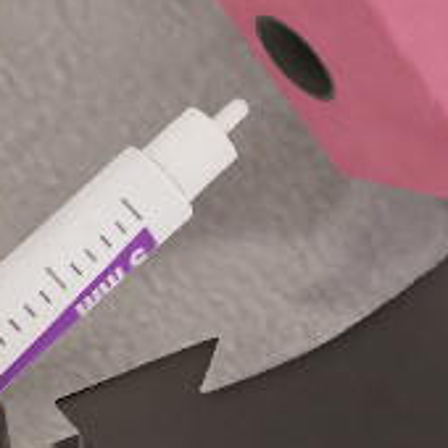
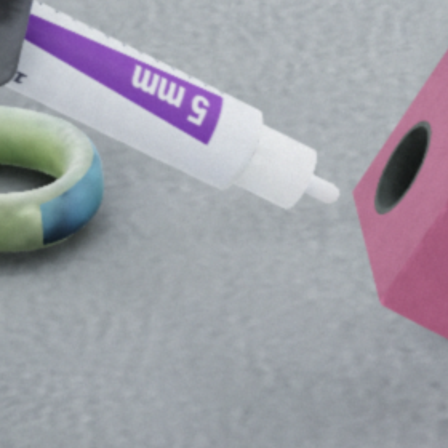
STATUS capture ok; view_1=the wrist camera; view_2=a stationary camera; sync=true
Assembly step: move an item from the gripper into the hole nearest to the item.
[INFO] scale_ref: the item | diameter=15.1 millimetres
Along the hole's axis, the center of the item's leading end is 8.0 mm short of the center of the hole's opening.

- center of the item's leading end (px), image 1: (245, 102)
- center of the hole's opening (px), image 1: (294, 58)
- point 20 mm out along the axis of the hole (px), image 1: (205, 138)
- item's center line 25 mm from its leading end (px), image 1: (136, 203)
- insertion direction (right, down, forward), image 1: [0.71, -0.62, 0.33]
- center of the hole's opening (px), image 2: (402, 167)
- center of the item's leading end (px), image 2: (337, 197)
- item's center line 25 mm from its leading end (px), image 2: (213, 136)
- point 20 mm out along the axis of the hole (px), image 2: (305, 116)
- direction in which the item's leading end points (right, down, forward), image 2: [0.84, 0.42, 0.33]
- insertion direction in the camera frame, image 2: [0.84, 0.44, 0.32]
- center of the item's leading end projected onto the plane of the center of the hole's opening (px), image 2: (376, 217)
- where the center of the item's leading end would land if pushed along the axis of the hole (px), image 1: (279, 71)

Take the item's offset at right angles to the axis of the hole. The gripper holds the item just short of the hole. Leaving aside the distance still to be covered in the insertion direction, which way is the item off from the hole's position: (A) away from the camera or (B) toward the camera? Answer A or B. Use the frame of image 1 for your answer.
A

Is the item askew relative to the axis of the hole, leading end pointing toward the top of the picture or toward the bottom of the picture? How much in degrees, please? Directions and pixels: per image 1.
1 deg up

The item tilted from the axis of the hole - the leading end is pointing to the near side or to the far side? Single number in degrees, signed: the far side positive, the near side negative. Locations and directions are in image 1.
-1

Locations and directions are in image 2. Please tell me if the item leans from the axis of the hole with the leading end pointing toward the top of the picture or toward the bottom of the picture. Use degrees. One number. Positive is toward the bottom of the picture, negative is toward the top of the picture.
-1

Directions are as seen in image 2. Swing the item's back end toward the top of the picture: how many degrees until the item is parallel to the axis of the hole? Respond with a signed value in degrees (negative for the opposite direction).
1
